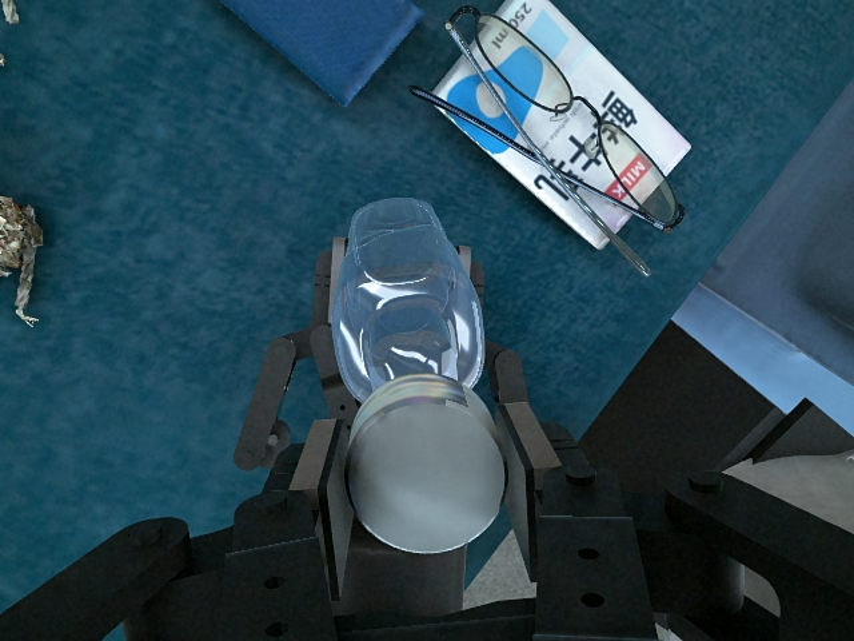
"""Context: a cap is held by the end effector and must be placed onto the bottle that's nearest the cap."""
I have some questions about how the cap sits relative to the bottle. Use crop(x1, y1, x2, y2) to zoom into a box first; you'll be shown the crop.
crop(250, 260, 600, 610)
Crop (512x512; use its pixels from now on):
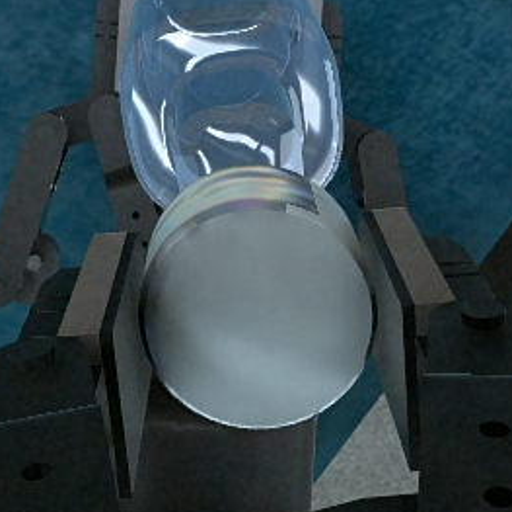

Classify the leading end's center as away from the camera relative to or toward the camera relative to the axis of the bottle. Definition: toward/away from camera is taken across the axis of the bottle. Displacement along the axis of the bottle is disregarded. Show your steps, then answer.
Leading end at (254, 269), bottle at (239, 166)
Gap along the axis ≈ 44.4 mm
Pushed straight on, it lands at (240, 157)
Its miss has a component of 8.1 px toward the camera
Scale that way ≈ 4.67 px/mm
Offset = 8.1 / 4.67 = 1.7 mm
Final answer: Toward

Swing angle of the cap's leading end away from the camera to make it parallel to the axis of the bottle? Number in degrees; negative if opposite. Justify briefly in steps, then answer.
If it were straight, the cap would be seen about 29° from end-on
It's seen about 23° from end-on
Its back end leans 29 - 23 = 6° toward the camera, so its leading end points away from the camera
Final answer: -6

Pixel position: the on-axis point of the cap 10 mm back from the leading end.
(257, 296)

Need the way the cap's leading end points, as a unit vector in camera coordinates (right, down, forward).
[-0.04, -0.22, 0.97]

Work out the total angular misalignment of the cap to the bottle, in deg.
7 degrees
